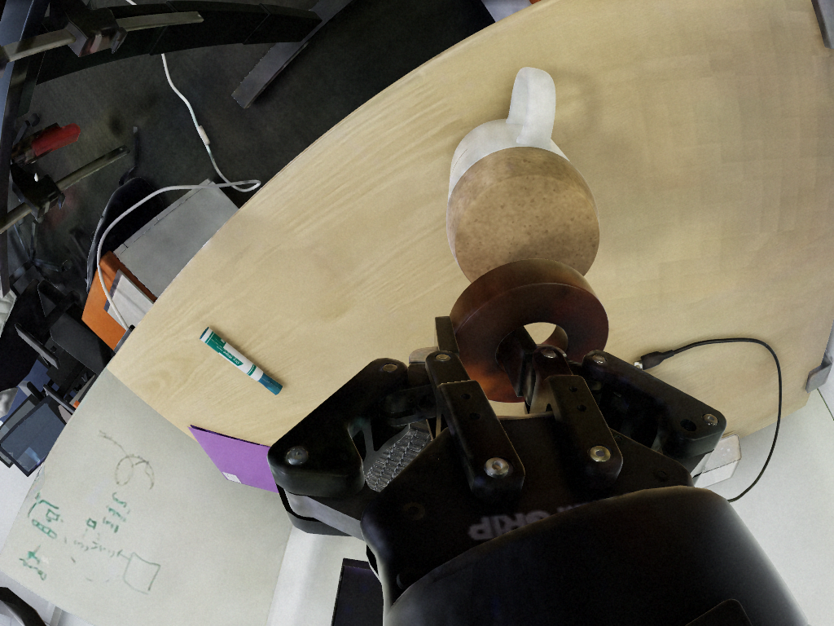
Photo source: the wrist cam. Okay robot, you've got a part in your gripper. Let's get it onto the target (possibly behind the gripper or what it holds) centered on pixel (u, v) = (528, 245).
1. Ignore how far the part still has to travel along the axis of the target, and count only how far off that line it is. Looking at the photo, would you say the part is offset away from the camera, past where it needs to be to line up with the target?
Yes
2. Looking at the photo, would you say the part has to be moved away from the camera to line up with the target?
No
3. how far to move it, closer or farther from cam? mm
closer, 26.3 mm
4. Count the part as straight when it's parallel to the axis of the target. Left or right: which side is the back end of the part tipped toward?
Right
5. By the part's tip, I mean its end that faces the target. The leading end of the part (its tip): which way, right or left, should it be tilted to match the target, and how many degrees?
Right, 8°
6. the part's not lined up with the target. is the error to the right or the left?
to the left
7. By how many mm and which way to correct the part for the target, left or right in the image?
10.4 mm right
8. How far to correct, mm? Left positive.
-10.4 mm
